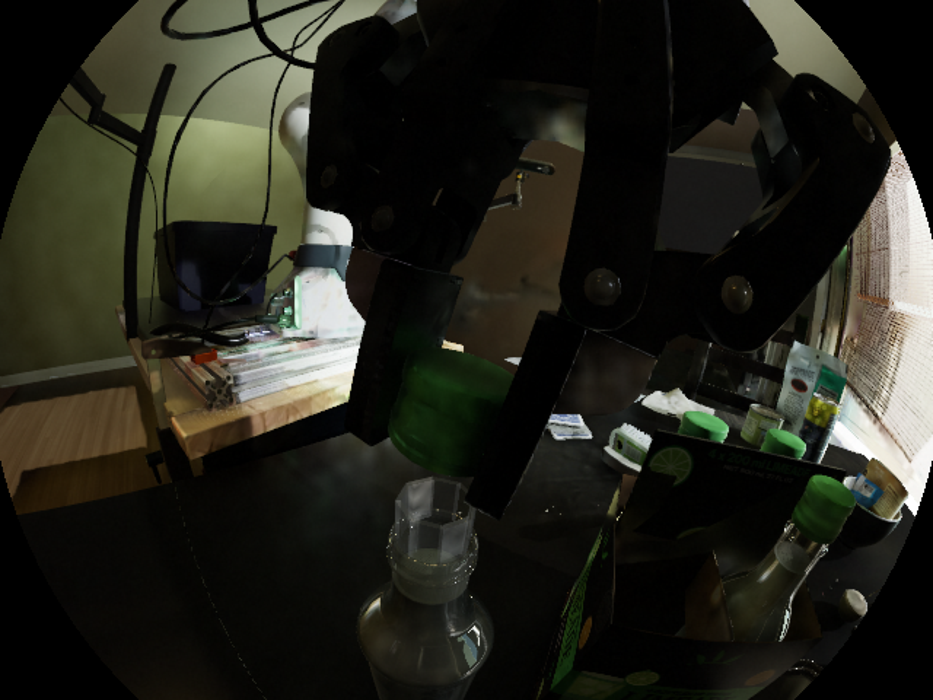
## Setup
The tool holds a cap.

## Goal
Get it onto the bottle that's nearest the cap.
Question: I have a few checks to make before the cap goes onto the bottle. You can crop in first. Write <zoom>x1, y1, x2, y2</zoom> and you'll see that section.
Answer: <zoom>330, 320, 590, 580</zoom>
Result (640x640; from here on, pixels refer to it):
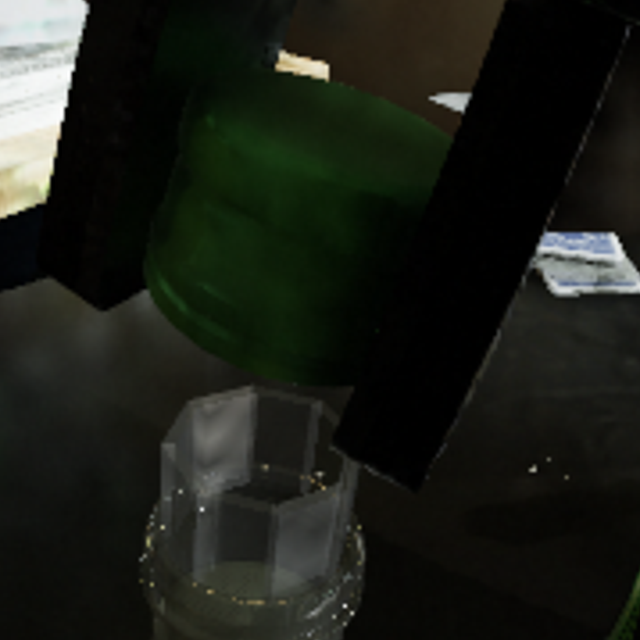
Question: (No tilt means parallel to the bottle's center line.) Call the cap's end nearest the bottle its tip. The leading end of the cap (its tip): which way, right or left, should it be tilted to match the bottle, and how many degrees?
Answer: Right, 11.7°
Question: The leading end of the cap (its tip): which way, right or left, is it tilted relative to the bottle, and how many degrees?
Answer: Left, 11.7°
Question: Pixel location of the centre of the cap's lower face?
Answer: (280, 298)
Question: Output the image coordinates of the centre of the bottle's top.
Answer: (264, 444)
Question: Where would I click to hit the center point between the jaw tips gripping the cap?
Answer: (260, 339)
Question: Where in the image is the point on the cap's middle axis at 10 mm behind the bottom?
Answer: (315, 202)
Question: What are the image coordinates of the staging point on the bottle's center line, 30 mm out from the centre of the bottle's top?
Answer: (292, 166)
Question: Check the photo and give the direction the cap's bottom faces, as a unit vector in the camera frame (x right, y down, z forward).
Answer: [-0.31, 0.92, 0.24]
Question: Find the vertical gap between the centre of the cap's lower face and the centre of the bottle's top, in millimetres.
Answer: 17.4
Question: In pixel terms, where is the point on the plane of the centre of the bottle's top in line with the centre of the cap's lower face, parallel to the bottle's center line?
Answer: (265, 446)
